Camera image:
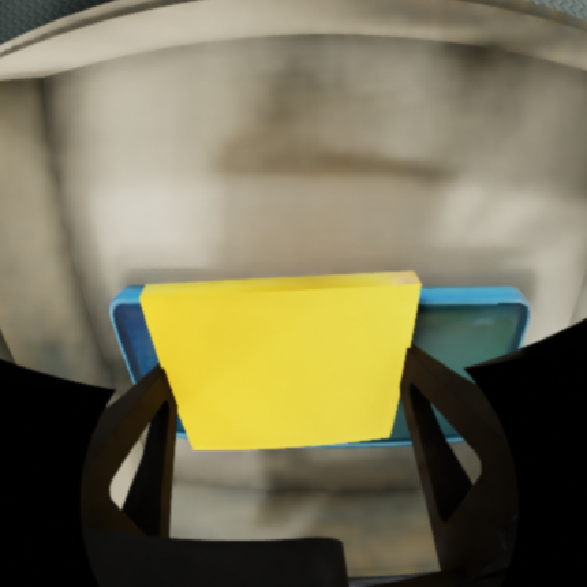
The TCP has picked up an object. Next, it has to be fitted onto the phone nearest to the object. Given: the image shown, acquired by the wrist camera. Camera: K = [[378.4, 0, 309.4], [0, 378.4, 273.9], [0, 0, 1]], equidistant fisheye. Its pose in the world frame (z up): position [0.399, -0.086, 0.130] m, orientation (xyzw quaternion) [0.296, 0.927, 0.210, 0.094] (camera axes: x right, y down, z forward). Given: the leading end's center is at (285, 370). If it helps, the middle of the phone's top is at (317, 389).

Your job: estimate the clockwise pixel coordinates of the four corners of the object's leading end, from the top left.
(146, 284), (413, 269), (386, 424), (195, 436)
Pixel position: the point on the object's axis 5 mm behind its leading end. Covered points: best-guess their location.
(286, 380)
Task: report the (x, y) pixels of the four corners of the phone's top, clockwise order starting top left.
(102, 297), (538, 298), (487, 441), (154, 436)
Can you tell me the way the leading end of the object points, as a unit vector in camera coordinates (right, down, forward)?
[-0.09, -0.50, 0.86]
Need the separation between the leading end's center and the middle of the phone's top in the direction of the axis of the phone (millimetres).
13
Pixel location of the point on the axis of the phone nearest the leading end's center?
(316, 411)
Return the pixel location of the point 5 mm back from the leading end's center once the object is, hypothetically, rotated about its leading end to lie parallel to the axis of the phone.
(284, 380)
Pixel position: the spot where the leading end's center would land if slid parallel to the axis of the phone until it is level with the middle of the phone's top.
(289, 349)
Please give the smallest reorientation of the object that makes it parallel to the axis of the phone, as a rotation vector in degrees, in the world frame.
[8, 4, 0]
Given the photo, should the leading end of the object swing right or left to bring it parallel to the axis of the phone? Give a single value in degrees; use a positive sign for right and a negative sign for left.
8.1
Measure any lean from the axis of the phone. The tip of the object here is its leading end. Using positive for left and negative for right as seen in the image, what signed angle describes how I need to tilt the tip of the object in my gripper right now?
-8.1°
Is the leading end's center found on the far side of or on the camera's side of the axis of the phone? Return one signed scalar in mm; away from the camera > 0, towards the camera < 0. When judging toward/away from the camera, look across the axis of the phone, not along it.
-20
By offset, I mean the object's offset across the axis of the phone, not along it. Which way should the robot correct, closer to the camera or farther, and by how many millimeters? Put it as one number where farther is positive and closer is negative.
+20 mm
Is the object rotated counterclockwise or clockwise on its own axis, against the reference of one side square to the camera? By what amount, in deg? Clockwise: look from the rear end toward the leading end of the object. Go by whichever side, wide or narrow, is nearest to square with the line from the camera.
0.9° counterclockwise
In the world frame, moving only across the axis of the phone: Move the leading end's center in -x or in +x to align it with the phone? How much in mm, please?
3 mm +x
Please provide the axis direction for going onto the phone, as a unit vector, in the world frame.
[0.00, 0.00, -1.00]
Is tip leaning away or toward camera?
toward
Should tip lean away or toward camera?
away
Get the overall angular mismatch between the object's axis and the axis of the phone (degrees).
8.7
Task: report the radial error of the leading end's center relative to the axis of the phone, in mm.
23
